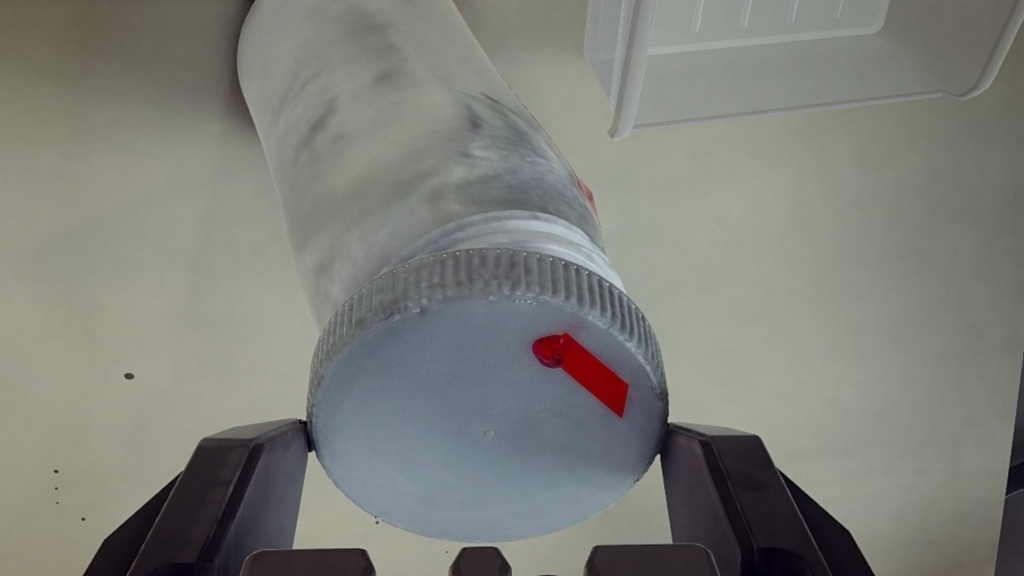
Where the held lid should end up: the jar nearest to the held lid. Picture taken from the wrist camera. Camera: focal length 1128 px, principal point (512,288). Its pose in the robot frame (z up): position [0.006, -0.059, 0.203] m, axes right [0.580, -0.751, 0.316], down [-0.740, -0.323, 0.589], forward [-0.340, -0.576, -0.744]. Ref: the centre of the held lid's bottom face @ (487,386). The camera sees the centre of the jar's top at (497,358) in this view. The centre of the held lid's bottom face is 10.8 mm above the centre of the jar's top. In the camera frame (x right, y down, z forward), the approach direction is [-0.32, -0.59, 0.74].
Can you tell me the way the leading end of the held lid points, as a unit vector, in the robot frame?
[0.18, -0.22, -0.96]
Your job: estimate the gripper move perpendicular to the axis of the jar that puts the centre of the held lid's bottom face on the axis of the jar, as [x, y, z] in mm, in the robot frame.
[-1.1, -7.1, 0.0]
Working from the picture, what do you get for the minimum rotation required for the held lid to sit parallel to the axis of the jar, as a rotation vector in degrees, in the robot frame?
[13, 10, 0]
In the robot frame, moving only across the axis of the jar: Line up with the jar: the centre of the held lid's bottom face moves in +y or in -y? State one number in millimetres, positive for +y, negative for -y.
-7.1
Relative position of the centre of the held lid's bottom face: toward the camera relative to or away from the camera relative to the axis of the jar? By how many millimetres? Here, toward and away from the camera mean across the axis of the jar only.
Toward, 6.5 mm
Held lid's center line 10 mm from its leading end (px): (489,436)
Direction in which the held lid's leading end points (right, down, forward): [-0.03, -0.62, 0.78]
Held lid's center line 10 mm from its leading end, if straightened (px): (509,433)
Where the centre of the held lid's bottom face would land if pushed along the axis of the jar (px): (466,339)
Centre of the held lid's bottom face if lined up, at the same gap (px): (520,404)
